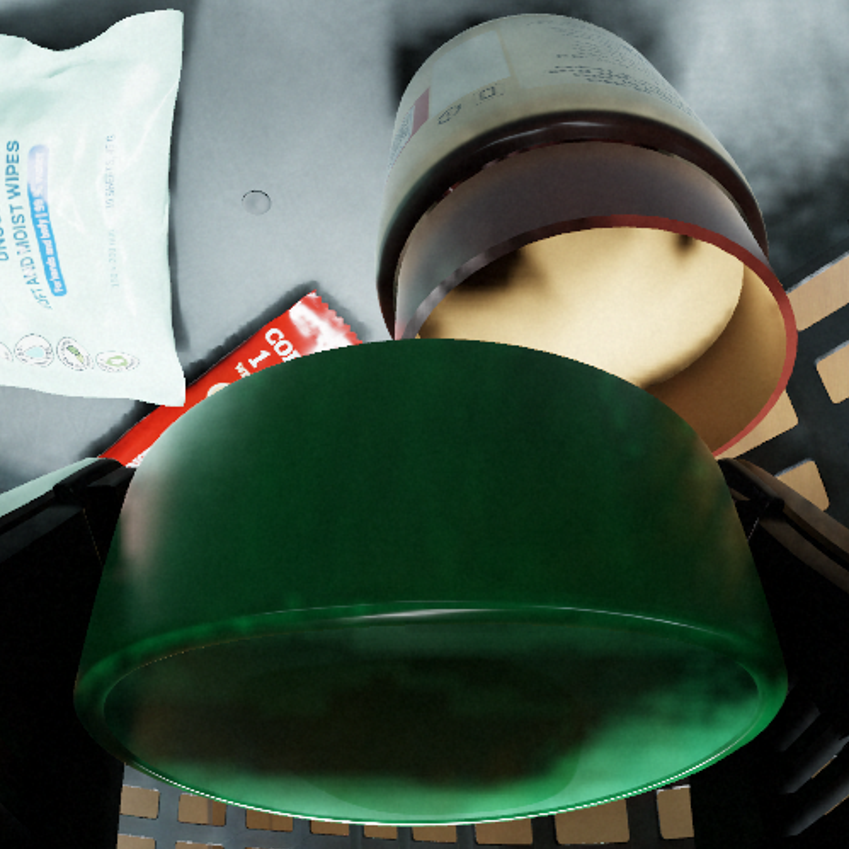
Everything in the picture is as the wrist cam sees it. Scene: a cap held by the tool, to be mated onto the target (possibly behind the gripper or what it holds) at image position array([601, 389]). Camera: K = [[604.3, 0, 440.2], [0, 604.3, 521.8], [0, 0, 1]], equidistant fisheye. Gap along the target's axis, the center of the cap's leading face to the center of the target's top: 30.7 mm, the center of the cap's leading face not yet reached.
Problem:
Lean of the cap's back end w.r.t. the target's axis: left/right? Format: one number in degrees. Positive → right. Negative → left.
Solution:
+3
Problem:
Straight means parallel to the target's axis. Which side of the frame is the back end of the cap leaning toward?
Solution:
Right
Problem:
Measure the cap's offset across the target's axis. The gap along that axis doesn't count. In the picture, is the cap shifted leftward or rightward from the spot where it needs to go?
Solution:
It's shifted leftward.
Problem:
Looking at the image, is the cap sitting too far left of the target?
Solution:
Yes
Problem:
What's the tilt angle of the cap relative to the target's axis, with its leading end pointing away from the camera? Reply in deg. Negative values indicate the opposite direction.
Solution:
+9
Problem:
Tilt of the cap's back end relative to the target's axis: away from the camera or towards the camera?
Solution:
Towards
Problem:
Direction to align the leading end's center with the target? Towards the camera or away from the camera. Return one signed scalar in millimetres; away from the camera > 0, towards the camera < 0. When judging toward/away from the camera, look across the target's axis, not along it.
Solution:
+5
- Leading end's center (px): [428, 592]
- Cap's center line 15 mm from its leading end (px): [431, 721]
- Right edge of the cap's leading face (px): [723, 553]
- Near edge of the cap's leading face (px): [334, 346]
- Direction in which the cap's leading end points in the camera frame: [-0.03, -0.79, 0.61]
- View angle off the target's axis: 51 degrees
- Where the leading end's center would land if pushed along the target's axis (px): [429, 381]
